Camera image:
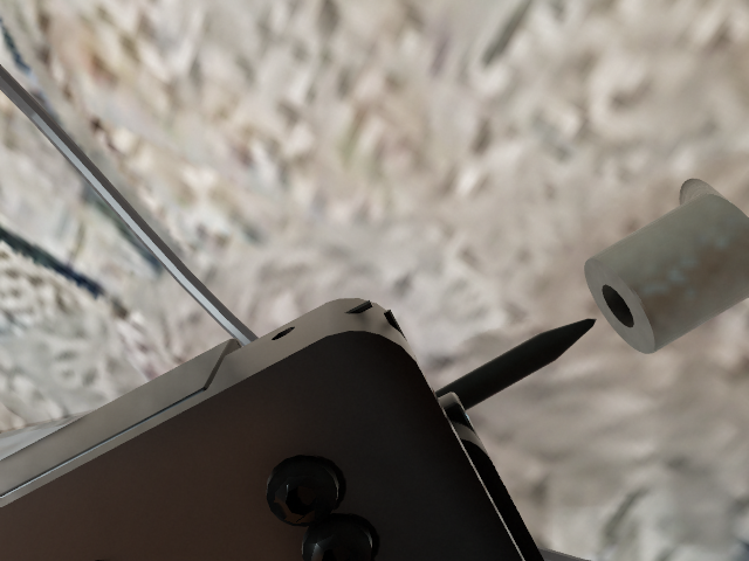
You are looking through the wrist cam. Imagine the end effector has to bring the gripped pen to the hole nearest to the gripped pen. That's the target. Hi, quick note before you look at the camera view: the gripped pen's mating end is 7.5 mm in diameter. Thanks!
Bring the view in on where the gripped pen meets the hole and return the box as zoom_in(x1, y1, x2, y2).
zoom_in(480, 230, 670, 420)
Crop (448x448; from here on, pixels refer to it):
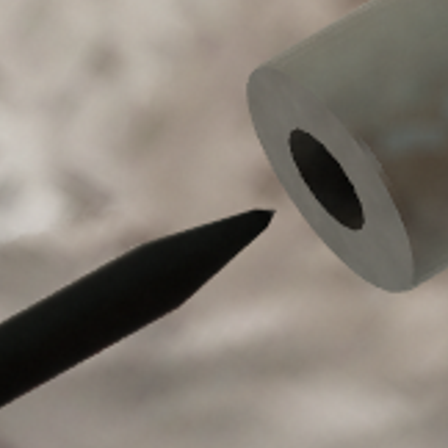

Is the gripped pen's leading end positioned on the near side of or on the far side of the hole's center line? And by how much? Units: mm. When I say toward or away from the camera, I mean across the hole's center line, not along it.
3 mm to the near side

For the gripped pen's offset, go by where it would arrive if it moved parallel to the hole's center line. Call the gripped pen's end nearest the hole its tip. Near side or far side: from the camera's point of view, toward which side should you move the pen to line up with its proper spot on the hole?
Far side

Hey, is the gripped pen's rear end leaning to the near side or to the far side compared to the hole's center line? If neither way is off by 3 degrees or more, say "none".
none

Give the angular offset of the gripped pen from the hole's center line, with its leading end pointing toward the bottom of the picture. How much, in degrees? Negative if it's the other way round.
0.8

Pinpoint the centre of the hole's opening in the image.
(325, 179)

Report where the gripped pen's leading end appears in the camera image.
(277, 209)

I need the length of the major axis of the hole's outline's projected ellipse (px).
121

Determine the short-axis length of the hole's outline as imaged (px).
39

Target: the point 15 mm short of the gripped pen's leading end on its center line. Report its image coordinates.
(150, 280)

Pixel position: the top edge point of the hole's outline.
(291, 129)

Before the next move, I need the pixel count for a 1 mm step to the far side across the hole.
3.2

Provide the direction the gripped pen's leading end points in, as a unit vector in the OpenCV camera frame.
[0.87, -0.48, 0.03]

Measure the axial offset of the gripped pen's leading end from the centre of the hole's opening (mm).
7
